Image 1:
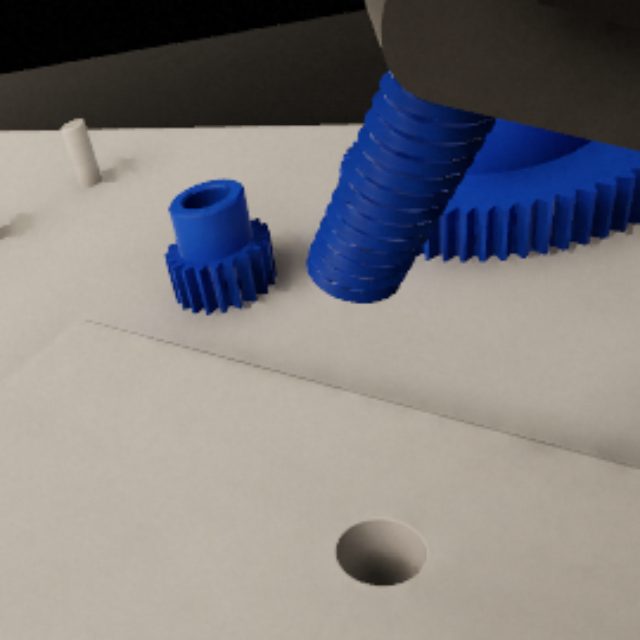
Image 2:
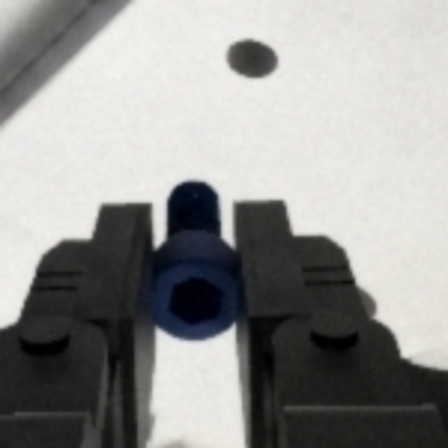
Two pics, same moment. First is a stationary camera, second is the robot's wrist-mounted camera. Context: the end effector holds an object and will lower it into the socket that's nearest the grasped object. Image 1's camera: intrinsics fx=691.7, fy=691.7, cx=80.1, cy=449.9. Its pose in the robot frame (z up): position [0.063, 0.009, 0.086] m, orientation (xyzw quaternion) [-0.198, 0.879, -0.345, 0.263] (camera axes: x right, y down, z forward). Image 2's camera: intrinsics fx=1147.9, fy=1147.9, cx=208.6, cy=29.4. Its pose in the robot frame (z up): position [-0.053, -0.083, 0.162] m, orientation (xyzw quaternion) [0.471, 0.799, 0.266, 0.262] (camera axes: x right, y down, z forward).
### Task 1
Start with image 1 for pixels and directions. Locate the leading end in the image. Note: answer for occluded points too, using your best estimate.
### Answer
[351, 271]
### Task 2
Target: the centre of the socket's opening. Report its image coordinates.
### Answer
[380, 550]
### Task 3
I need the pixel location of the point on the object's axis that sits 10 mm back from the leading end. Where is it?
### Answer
[405, 164]
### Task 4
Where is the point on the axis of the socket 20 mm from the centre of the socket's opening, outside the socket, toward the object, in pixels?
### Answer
[368, 416]
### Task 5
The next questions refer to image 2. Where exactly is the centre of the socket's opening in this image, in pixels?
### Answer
[251, 59]
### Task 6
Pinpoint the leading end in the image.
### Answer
[193, 202]
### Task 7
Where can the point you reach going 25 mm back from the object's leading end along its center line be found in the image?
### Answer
[194, 289]
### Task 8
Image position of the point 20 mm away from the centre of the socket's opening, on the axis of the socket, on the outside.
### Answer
[233, 145]
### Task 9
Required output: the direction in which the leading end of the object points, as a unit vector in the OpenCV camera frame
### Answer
[-0.02, -0.32, 0.95]
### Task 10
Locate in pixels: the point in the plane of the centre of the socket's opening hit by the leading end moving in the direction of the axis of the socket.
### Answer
[226, 56]
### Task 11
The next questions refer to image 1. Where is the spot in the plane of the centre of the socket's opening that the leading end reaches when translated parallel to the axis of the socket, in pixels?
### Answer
[374, 520]
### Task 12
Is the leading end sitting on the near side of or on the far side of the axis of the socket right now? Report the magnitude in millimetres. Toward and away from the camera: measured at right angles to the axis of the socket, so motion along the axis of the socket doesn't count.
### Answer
far side, 4.3 mm
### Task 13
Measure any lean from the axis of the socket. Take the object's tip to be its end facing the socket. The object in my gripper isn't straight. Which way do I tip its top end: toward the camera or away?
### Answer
Away from the camera.
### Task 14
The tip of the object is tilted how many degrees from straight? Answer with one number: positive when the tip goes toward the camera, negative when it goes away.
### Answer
-9°
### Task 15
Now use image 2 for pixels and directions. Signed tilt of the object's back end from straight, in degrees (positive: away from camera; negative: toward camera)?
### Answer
-26°
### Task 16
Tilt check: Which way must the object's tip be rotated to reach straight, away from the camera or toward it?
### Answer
The tip must be rotated 26° toward the camera.
